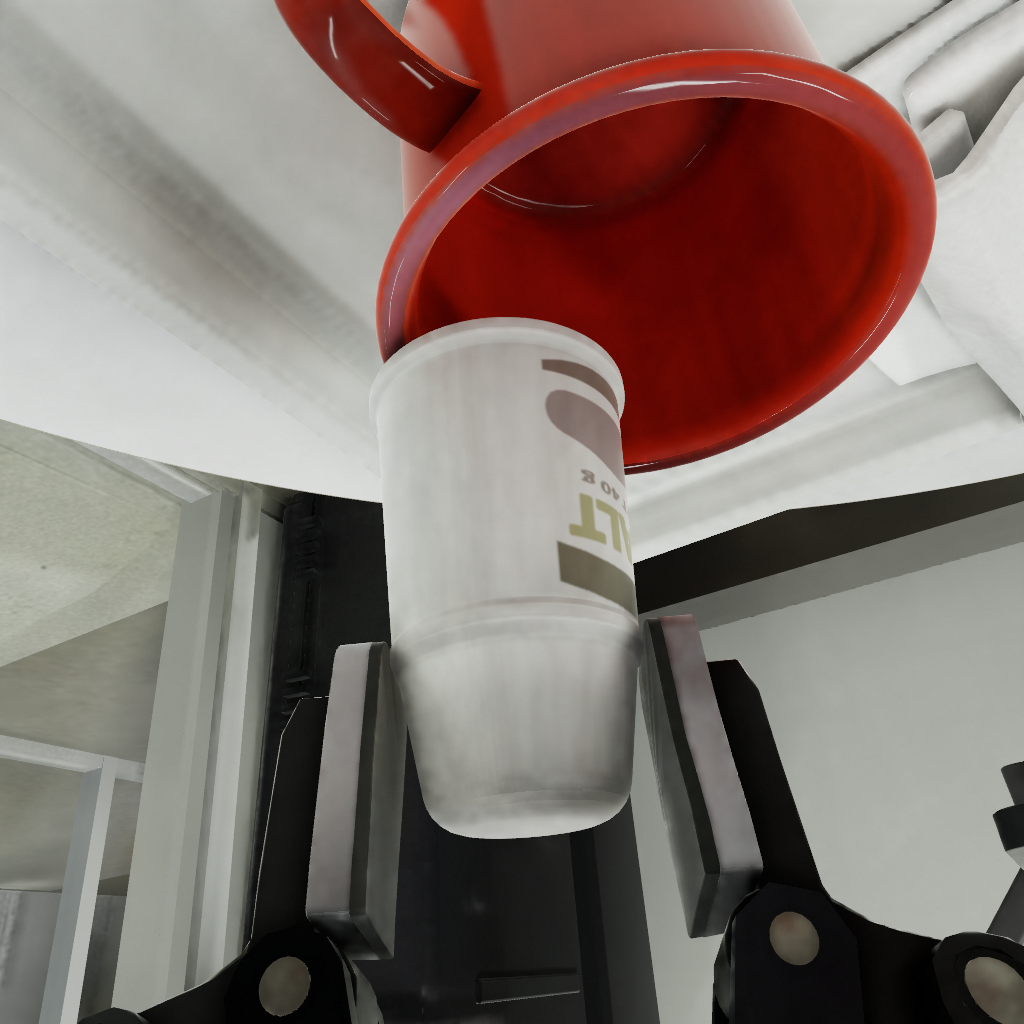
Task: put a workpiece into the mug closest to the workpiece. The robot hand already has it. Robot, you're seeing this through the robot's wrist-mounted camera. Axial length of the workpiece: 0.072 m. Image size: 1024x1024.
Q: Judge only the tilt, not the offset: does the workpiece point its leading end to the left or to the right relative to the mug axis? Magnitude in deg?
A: right, 1 deg
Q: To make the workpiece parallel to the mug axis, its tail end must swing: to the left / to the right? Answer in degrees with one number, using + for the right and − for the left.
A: 1
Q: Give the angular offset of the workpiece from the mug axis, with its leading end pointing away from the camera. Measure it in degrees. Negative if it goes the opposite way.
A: -1
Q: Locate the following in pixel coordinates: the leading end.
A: [497, 404]
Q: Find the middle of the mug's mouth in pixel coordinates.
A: [652, 329]
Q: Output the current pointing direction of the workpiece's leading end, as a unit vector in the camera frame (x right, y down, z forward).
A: [-0.07, -0.87, 0.49]
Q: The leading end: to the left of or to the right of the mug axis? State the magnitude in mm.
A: left, 29 mm
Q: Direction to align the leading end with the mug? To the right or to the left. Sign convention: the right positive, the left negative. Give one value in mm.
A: 29
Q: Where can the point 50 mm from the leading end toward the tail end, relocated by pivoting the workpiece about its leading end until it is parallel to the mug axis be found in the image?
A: [524, 667]
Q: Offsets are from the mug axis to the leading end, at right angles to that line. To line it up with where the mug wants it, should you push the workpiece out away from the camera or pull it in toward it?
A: Pull in
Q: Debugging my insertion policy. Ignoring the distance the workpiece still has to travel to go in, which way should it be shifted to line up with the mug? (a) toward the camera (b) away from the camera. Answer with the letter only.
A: a
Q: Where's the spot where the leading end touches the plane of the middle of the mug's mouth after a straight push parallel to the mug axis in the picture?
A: [495, 392]
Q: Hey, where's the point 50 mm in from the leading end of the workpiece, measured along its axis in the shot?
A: [518, 670]
